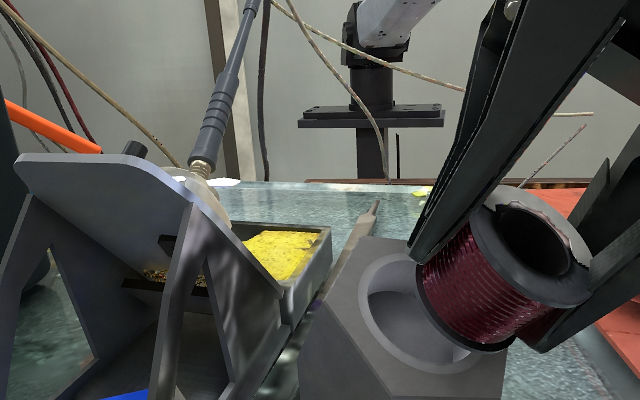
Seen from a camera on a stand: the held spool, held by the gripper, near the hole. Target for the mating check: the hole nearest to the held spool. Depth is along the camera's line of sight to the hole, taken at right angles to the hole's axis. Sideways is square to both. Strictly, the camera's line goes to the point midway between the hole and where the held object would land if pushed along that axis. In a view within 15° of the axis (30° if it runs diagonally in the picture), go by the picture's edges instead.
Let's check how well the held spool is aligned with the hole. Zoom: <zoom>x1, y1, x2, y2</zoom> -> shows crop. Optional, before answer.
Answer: <zoom>300, 100, 590, 390</zoom>
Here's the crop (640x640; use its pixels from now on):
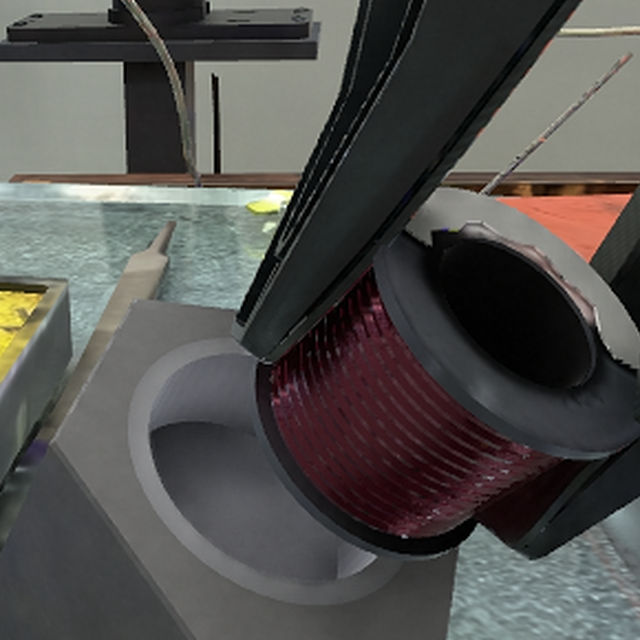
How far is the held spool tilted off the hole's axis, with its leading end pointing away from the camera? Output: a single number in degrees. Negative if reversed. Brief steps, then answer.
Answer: Leading end at (364, 431)
20 mm back along its center line: (477, 341)
If it were straight, that would be at (454, 322)
The difference has a component of 0.1 px toward the camera
At about 5.79 px/mm, that's 0.1 / 5.79 = 0.0 mm
Its rear end leans asin(0.0 / 20) = 0° that way
Answer: 0
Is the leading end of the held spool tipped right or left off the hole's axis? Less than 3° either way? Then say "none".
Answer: Left
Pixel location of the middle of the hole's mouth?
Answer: (272, 457)
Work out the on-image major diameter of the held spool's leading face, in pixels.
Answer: 279 px
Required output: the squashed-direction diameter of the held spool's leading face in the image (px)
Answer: 178 px
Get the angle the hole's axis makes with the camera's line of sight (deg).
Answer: 42°
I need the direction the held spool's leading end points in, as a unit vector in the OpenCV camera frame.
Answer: [-0.35, 0.61, 0.71]
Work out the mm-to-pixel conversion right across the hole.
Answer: 8.6
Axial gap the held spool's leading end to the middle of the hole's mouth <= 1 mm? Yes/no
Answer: No
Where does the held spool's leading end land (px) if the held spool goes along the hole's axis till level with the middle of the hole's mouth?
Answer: (329, 474)
